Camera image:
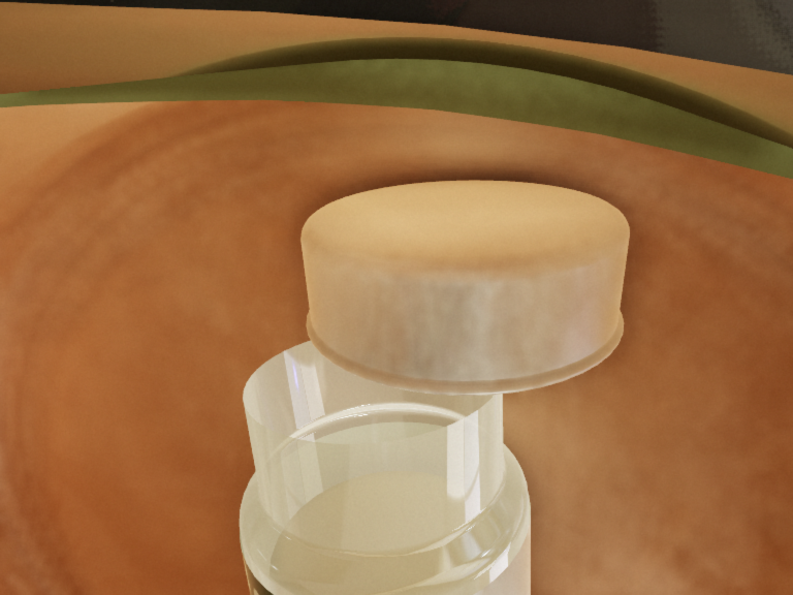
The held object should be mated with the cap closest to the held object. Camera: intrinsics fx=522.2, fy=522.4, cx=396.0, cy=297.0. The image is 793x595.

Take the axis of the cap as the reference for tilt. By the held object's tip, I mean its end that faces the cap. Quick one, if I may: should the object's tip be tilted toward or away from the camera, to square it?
Toward

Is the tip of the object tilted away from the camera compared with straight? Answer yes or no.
yes

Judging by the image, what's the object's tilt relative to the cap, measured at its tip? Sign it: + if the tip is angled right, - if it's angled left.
-2°
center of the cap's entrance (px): [459, 309]
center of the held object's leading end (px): [373, 372]
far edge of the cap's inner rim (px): [448, 260]
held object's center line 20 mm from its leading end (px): [384, 491]
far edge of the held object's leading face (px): [379, 327]
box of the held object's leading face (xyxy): [243, 327, 501, 444]
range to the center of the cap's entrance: 7.0 cm
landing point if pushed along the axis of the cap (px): [368, 313]
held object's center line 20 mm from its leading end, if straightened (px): [381, 481]
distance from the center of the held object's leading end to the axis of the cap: 12.2 mm
